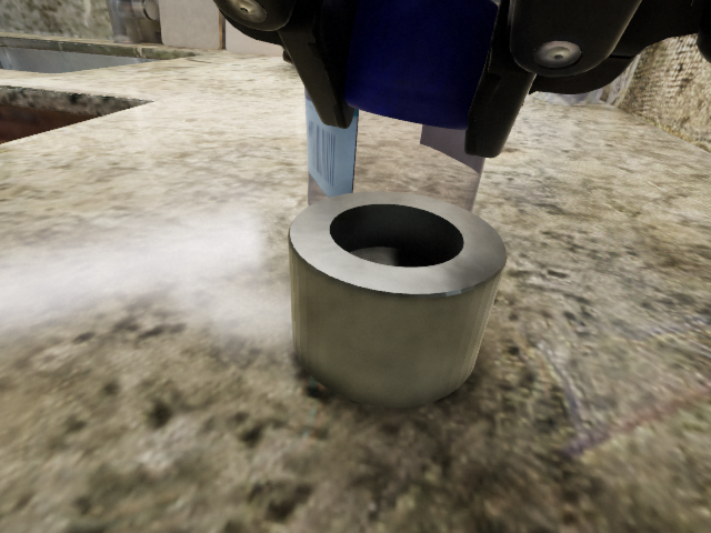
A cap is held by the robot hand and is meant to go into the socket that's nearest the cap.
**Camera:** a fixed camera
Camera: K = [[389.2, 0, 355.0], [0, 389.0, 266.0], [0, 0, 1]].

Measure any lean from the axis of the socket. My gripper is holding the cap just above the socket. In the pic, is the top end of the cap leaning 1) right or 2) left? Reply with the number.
1
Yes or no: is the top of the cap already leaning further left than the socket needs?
no
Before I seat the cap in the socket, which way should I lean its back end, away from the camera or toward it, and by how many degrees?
Toward the camera, by 7 degrees.
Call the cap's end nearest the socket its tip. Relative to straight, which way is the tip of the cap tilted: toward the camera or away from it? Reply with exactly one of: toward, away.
toward
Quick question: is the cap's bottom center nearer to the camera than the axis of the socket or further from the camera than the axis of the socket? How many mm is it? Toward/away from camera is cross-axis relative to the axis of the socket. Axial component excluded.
7 mm further
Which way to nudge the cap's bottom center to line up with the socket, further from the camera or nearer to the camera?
nearer
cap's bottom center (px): [409, 117]
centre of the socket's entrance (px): [396, 231]
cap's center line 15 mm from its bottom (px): [427, 41]
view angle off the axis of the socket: 63°
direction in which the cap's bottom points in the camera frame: [-0.19, 0.88, 0.44]
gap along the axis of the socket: 25 mm
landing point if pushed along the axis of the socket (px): [397, 218]
